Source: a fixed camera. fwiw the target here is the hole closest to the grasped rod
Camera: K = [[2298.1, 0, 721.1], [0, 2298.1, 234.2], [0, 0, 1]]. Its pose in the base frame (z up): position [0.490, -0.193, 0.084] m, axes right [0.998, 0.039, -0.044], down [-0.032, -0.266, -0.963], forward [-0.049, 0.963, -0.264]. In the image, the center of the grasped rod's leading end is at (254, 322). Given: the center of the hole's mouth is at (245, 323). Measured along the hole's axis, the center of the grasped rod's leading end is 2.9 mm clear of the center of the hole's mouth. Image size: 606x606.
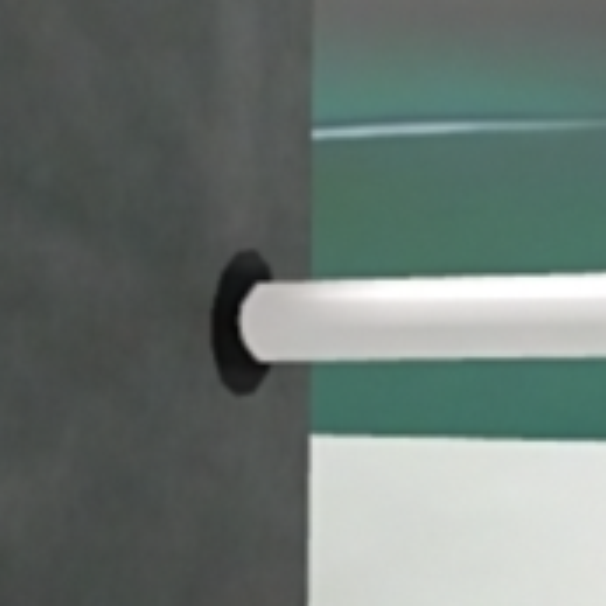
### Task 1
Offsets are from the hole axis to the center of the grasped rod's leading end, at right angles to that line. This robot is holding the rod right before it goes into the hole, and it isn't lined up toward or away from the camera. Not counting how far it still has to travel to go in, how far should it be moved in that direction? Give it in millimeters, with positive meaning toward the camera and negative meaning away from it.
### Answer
-4.7 mm
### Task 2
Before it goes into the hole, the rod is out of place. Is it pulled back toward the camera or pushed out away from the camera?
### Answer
Pulled back
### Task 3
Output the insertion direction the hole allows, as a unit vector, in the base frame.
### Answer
[-0.98, 0.22, 0.00]
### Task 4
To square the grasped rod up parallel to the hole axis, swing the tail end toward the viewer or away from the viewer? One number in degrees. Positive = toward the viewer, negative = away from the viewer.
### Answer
-2.0
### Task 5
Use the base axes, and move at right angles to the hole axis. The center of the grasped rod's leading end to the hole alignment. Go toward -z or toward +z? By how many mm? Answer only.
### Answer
1.6 mm -z
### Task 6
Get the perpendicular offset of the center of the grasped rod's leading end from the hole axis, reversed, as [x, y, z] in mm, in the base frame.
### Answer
[1.0, 4.3, -1.6]
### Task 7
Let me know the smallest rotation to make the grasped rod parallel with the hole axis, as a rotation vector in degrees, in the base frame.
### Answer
[1, 3, 1]
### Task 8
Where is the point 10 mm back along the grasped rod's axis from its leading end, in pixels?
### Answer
(407, 319)
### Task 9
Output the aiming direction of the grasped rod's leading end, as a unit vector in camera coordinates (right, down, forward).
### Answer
[-0.96, 0.03, 0.29]
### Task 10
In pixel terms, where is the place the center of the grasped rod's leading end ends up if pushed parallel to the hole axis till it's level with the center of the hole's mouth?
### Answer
(210, 320)
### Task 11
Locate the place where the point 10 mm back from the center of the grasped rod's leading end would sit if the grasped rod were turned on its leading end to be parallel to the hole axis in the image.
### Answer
(409, 328)
